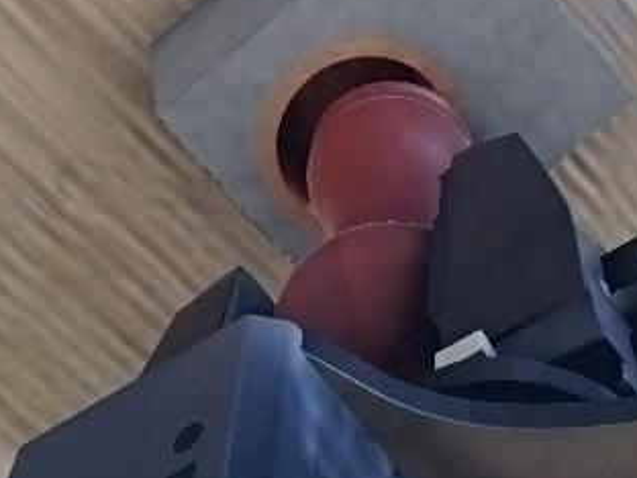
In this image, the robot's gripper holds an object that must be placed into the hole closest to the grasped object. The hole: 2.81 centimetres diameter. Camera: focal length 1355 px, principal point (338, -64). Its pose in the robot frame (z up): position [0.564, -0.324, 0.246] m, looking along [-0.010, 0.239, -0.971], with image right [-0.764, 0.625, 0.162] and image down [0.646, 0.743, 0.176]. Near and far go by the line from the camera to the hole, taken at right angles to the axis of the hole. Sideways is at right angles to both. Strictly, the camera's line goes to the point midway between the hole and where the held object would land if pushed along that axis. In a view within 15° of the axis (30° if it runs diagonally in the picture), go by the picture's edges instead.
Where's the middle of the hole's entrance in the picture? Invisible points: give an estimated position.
(365, 142)
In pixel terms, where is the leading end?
(391, 151)
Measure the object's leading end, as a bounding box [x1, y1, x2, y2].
[311, 78, 471, 221]
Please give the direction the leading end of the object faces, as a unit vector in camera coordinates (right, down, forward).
[0.03, -0.33, 0.94]
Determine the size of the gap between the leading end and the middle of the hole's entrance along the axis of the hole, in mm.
4.4 mm
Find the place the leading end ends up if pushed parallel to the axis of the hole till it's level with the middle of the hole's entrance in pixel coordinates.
(385, 142)
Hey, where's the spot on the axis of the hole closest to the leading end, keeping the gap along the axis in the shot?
(370, 152)
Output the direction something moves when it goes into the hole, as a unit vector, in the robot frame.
[0.00, 0.00, -1.00]
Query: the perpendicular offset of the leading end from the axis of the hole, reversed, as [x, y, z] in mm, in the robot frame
[2.5, -2.2, 0.0]
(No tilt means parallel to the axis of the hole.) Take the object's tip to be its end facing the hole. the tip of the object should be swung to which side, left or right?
left
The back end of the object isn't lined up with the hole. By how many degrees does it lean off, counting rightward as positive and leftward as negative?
-14.0°
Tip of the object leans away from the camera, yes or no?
No
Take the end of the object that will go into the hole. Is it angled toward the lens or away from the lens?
Toward the lens
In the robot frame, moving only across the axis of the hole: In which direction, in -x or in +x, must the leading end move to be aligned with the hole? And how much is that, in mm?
+x, 2.5 mm
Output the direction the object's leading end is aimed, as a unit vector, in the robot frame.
[-0.25, 0.00, -0.97]
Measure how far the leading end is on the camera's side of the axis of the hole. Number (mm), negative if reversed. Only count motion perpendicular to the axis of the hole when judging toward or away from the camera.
-1.7
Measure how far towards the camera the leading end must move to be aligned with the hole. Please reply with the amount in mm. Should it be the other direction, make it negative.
1.7
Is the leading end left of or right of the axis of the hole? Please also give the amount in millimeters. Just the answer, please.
Right, 2.9 mm
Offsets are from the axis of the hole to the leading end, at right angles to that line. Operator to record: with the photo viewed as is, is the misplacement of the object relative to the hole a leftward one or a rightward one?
Rightward
